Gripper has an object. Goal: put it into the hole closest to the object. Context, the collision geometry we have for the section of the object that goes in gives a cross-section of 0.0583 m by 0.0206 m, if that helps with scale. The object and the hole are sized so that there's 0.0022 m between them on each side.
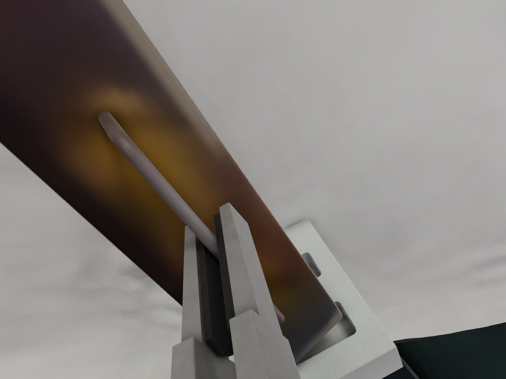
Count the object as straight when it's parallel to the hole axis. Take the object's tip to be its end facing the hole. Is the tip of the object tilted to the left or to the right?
The tip is tilted to the right.
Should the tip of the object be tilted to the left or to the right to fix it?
The tip should be tilted to the left.
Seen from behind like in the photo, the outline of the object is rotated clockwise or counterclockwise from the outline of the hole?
counterclockwise
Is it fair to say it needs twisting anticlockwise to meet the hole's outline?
No
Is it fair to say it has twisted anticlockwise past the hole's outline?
Yes
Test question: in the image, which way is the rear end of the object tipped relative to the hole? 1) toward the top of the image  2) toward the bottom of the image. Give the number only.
1
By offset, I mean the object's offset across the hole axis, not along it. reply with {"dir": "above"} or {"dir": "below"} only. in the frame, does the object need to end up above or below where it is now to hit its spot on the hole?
{"dir": "above"}
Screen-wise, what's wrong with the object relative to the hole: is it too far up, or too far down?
It's too far down on the screen.
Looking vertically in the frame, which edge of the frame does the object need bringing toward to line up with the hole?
The top edge
